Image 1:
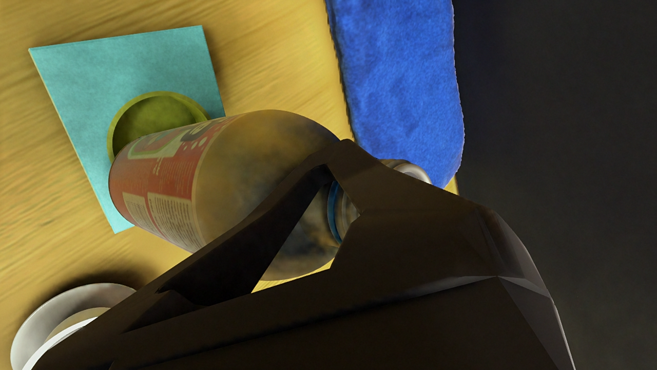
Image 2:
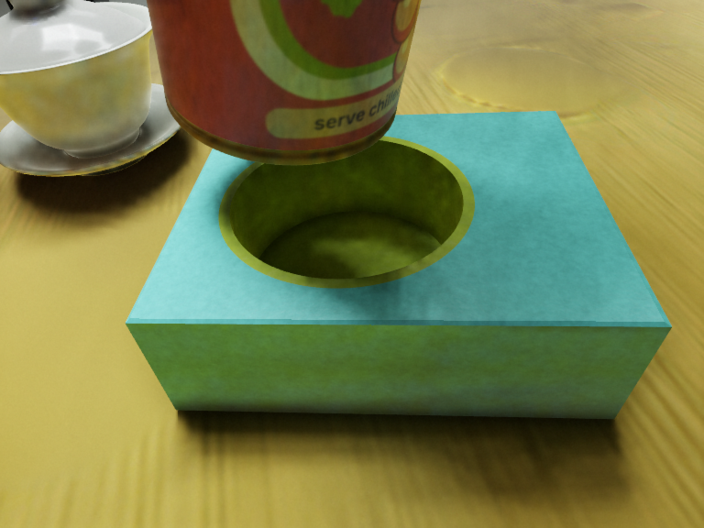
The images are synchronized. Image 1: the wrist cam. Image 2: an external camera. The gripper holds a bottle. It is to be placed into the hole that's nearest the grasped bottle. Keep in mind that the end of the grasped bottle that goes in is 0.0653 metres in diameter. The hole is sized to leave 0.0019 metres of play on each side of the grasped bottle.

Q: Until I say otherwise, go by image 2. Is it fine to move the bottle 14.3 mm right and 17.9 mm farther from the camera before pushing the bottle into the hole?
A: No. That move goes the wrong way. Swing the bottle's back end 9° left and 8° farther from the camera, pivoting on its leading end. Shift the bottle 14.3 mm right and 17.9 mm closer to the camera. Then push it straight in.
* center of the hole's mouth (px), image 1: (167, 144)
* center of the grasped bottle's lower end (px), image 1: (164, 182)
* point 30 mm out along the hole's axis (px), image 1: (181, 152)
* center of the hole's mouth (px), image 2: (345, 196)
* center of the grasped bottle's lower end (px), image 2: (284, 94)
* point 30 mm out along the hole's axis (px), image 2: (338, 101)
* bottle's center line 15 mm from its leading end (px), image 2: (285, 43)
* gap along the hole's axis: 25.3 mm
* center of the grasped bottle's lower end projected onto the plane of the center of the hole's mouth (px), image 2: (296, 169)
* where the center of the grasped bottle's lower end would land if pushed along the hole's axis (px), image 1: (153, 173)

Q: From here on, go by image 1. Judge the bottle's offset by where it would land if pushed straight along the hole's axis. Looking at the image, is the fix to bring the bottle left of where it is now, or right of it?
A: The fix is to bring it right.

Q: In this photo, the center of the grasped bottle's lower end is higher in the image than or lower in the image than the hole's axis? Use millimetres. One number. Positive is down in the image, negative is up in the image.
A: 19.5

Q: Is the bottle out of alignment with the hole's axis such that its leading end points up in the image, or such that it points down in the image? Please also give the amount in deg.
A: 11° down
